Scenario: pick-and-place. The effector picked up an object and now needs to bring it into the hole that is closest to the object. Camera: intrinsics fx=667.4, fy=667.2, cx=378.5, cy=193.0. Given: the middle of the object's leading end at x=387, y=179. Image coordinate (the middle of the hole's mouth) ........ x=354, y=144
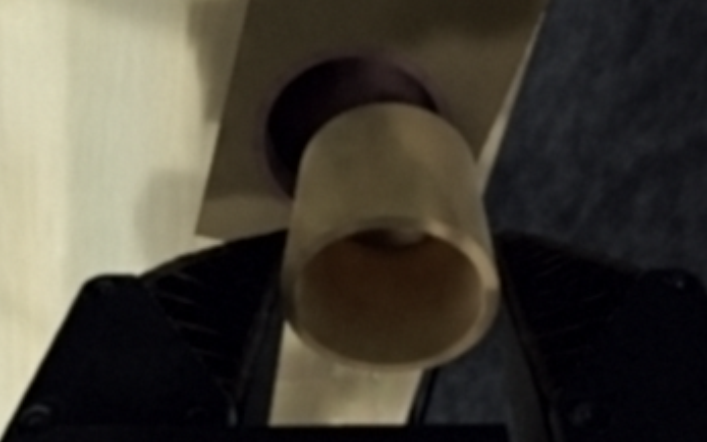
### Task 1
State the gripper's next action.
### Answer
Swing the object's rear end 6° right and 6° toward the camera, pivoting on its leading end. Shift the object 8.9 mm left and 12.5 mm toward the camera. Then slide it straight in.
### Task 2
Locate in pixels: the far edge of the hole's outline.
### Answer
x=367, y=219
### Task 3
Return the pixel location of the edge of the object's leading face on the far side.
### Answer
x=398, y=246
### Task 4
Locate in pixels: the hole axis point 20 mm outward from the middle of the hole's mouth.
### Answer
x=357, y=171
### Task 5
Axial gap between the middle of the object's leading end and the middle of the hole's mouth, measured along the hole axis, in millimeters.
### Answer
4.9 mm
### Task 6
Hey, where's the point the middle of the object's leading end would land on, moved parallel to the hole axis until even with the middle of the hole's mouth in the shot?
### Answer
x=386, y=173
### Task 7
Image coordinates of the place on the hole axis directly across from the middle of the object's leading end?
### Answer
x=355, y=150
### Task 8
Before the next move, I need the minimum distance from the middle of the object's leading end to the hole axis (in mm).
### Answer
15.4 mm
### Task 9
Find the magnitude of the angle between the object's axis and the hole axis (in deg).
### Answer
8°
